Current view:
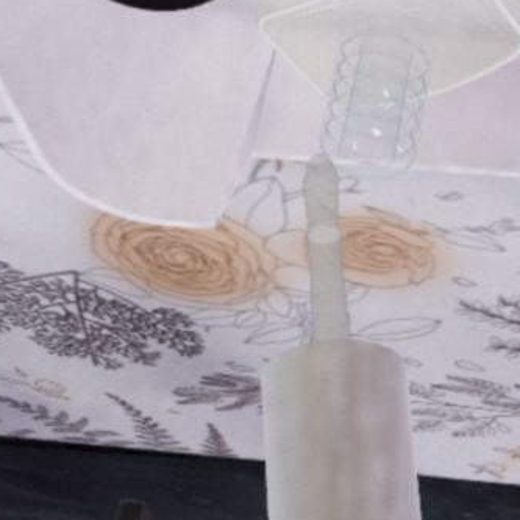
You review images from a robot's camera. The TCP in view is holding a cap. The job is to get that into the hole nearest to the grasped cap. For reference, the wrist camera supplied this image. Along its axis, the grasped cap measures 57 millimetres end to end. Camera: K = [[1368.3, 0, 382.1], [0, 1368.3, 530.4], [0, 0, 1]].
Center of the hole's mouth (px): (366, 154)
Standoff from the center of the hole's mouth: 4.3 mm
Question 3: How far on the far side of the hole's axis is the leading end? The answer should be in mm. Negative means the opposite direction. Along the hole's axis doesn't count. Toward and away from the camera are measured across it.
-3.5
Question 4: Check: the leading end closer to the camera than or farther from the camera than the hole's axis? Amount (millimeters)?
3.5 mm closer
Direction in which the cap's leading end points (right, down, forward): [-0.08, -0.93, 0.35]
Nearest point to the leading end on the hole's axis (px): (360, 185)
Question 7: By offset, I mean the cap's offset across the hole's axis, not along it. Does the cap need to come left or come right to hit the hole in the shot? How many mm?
Right, 5.2 mm
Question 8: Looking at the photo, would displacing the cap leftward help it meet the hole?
No
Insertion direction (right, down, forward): [0.16, -0.93, 0.33]
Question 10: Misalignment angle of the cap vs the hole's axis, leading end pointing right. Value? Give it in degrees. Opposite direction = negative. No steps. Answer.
-13
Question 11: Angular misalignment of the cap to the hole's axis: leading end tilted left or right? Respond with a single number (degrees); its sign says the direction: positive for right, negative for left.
-13
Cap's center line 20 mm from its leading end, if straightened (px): (285, 314)
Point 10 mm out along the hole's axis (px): (351, 228)
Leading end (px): (318, 158)
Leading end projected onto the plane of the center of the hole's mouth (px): (325, 127)
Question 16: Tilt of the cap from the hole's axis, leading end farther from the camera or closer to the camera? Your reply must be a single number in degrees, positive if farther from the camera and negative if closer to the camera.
3
